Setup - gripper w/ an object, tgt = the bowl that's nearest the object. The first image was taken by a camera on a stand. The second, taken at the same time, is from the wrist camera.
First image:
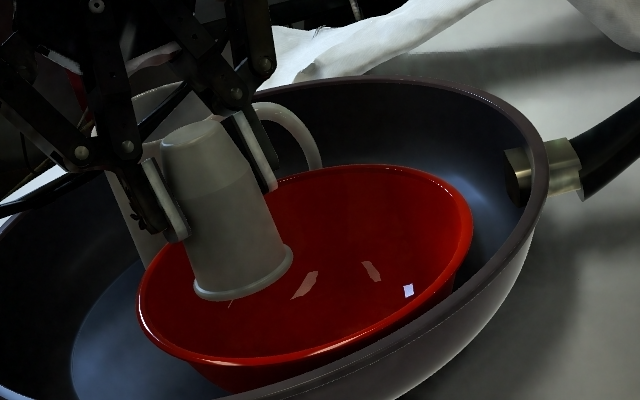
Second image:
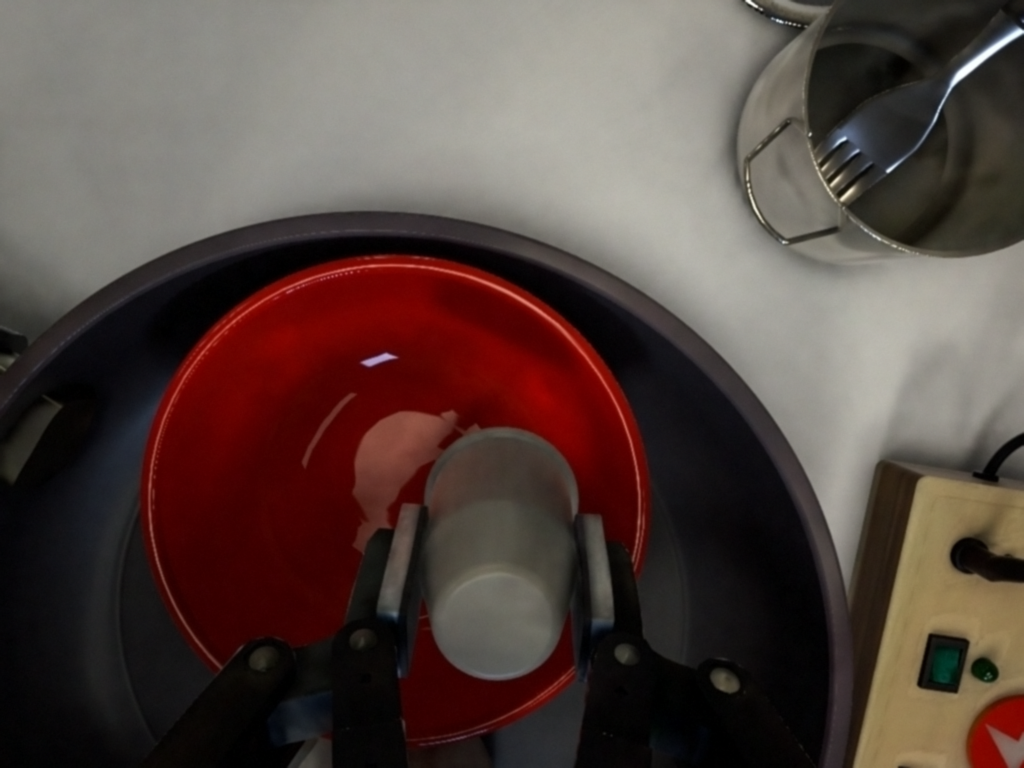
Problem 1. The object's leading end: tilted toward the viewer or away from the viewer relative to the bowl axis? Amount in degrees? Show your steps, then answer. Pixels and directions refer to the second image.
If it were straight, the object would be seen about 15° from end-on
It's seen about 22° from end-on
Its tail end leans 22 - 15 = 7° away from the viewer, so its leading end points toward the viewer
Answer: toward, 7°
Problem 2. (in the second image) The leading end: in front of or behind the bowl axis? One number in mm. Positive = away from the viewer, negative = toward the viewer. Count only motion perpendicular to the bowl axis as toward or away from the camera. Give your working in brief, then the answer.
The second image: leading end at (501, 498), bowl at (396, 511)
The first image: leading end at (245, 274), bowl at (300, 250)
Let g be the gap along the axis, d the offset away from the second image's camera, and s the offset to the right in the second image
s ≈ 30.6 mm
In the second image it looks -17.0 mm out along the axis: 0.31 g + 0.93 d - 0.2 s = -17.0
In the first image it looks -2.5 mm out along the axis: 0.86 g + 0.5 d - 0.11 s = -2.5
Solving: g = 9.7 mm, d = -14.9 mm
Answer: -14.9
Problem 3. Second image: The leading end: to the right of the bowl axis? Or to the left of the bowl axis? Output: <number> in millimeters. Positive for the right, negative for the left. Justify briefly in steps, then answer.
Leading end at (501, 498), bowl at (396, 511)
Gap along the axis ≈ 9.3 mm
Pushed straight in, it lands at (501, 490)
Its miss has a component of 96.1 px to the right
Scale that way ≈ 3.14 px/mm
Offset = 96.1 / 3.14 = 30.6 mm
Answer: 30.6
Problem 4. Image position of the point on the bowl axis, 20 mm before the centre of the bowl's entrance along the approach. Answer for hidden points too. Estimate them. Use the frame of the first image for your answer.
(288, 215)
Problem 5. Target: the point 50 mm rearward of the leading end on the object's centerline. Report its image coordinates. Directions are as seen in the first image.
(206, 175)
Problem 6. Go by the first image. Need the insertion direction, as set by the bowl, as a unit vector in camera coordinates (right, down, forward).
[0.26, 0.84, 0.47]
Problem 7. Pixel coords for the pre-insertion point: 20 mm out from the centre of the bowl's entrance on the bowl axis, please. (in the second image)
(387, 531)
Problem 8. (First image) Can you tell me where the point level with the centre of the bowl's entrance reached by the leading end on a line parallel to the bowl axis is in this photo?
(251, 291)
